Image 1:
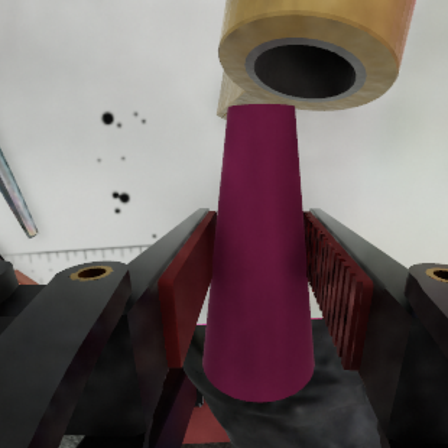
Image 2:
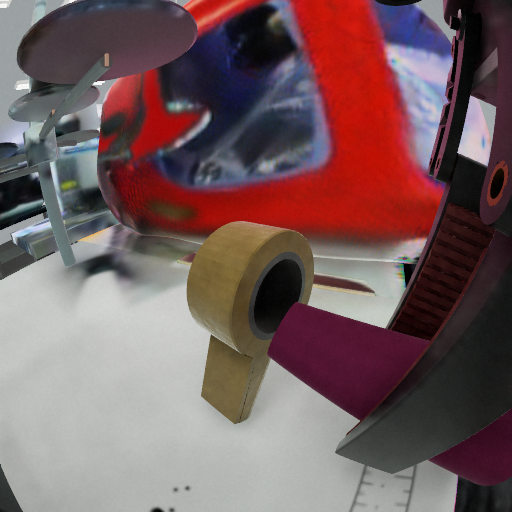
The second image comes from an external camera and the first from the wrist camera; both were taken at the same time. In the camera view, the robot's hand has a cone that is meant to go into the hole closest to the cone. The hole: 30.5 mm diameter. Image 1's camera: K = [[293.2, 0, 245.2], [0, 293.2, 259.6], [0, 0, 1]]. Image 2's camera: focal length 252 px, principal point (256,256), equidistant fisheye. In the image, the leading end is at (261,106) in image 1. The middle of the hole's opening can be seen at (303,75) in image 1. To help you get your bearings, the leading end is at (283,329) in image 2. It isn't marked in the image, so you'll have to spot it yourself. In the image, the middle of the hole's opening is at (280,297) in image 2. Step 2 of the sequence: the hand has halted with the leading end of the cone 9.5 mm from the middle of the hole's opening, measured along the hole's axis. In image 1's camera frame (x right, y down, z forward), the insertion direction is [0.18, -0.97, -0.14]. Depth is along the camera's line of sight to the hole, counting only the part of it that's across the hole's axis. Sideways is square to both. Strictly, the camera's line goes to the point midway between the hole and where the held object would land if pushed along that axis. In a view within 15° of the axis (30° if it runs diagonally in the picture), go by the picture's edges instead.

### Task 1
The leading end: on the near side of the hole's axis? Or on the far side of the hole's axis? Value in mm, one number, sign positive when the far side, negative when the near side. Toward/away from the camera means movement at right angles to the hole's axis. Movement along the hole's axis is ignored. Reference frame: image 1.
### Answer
+4
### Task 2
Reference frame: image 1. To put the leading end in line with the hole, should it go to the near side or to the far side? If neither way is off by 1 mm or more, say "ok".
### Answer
near side
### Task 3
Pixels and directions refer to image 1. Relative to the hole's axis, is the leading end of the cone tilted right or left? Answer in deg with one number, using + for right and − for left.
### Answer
-10
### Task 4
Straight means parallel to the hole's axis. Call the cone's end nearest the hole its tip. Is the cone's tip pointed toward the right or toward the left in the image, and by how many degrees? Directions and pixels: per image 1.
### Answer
Toward the left, 10°
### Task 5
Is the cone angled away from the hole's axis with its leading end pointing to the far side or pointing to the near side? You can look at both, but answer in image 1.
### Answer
near side
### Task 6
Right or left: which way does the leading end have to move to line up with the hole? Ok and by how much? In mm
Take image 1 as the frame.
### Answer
11 mm right
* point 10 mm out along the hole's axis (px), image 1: (296,110)
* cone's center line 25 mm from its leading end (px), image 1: (260,186)
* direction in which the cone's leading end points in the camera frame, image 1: [-0.01, -0.92, -0.39]
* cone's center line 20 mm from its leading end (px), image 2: (334,355)
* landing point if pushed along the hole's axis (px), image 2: (262,319)
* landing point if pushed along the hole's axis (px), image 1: (266,75)
